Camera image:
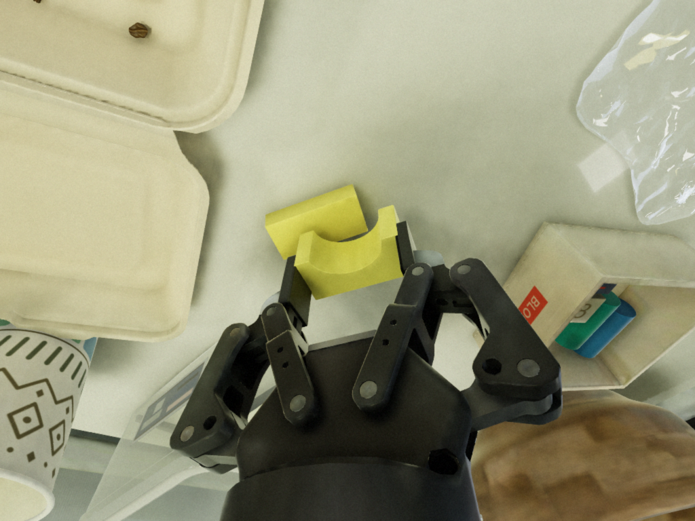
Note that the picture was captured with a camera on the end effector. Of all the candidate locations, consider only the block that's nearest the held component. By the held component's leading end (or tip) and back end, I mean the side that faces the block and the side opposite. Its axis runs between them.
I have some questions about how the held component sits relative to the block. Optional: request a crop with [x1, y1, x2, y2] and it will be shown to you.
[200, 110, 470, 380]
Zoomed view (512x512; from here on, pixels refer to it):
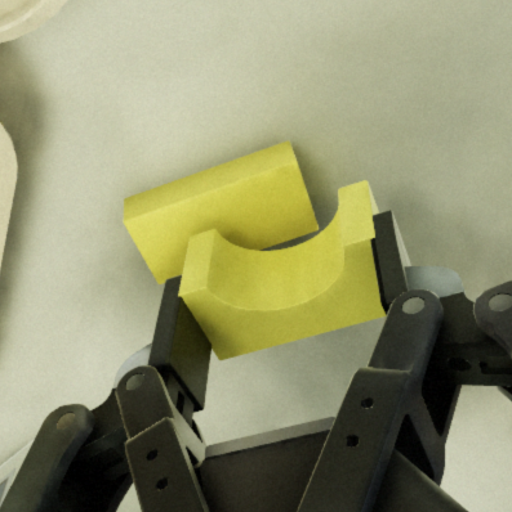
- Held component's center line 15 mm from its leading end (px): (291, 272)
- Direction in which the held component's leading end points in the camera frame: [0.02, -0.64, 0.77]
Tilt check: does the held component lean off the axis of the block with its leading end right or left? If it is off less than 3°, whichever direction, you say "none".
Right
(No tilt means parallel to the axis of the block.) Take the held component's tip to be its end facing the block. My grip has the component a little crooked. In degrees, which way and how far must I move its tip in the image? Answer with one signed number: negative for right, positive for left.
10°
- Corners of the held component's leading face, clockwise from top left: (189, 236), (367, 178), (393, 251), (226, 300)
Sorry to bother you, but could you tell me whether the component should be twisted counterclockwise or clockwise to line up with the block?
Clockwise
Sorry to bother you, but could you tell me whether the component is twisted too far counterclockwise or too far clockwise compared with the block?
Counterclockwise
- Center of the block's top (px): (224, 226)
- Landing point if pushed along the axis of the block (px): (285, 221)
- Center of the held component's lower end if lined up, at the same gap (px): (227, 249)
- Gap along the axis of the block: 12.6 mm
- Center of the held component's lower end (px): (291, 243)
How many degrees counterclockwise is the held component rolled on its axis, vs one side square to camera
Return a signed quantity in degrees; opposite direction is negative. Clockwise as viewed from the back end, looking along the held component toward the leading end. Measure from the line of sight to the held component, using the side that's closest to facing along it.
21
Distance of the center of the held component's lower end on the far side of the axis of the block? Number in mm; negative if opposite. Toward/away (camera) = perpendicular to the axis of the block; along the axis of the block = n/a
3.6
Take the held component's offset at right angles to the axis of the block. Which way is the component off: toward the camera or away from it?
Away from the camera, 3.6 mm.
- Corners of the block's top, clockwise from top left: (121, 221), (297, 159), (320, 231), (158, 286)
